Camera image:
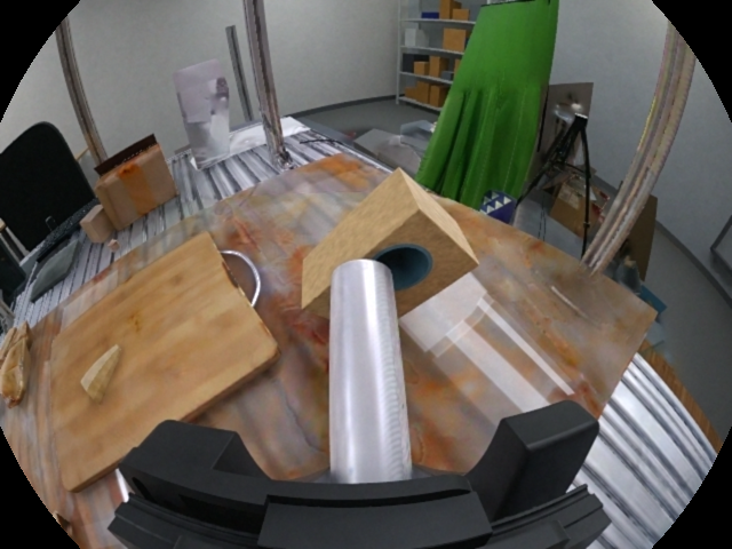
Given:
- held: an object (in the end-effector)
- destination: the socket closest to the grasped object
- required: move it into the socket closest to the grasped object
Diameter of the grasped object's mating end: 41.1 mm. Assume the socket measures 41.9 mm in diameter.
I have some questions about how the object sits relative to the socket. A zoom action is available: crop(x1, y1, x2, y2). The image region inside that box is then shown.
crop(180, 229, 500, 549)
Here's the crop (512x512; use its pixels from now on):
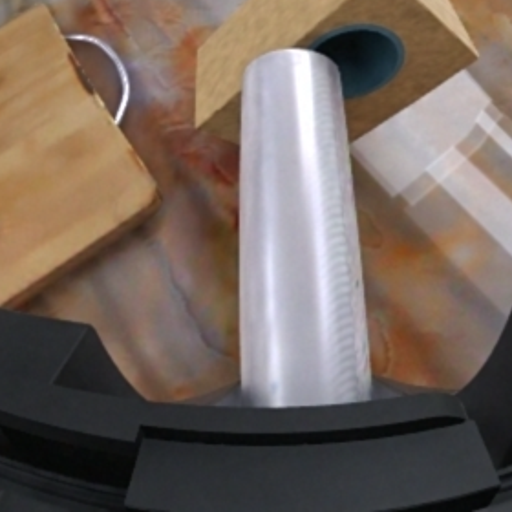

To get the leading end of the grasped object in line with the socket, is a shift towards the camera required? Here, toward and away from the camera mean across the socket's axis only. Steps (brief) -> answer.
Leading end at (291, 77), socket at (352, 65)
Gap along the axis ≈ 3.9 mm
Pushed straight in, it lands at (290, 70)
Its miss has a component of 7.8 px towards the camera
Scale that way ≈ 1.52 px/mm
Offset = 7.8 / 1.52 = 5.1 mm
Answer: no

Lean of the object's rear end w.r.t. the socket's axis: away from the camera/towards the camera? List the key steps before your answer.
If it were straight, the object would be seen about 49° from end-on
It's seen about 55° from end-on
Its rear end leans 55 - 49 = 6° away from the camera, so its leading end points towards the camera
Answer: away

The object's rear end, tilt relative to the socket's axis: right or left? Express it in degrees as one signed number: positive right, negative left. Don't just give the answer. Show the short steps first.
Leading end at (291, 77)
50 mm back along its center line: (296, 189)
If it were straight, that would be at (307, 183)
The difference has a component of 13.6 px left
At about 2.76 px/mm, that's 13.6 / 2.76 = 4.9 mm
Its rear end leans asin(4.9 / 50) = 6° that way, so its leading end points right
Answer: -6

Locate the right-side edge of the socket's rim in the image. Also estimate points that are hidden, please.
(398, 54)

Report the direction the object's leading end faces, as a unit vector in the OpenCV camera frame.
[-0.05, -0.81, 0.58]

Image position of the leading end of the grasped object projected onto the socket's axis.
(354, 71)
